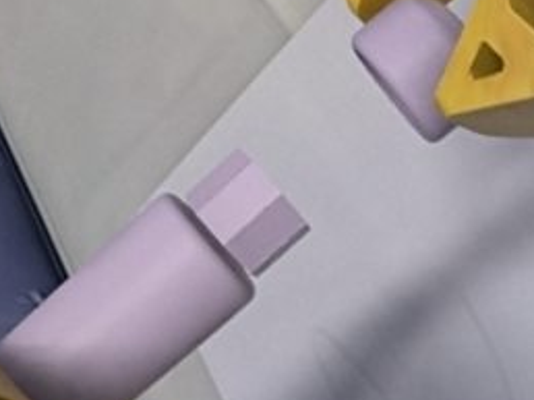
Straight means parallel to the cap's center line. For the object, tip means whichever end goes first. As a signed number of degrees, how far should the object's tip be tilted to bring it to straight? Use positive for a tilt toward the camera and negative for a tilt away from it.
+9°

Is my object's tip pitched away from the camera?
Yes.

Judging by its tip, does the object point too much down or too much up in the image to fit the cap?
up
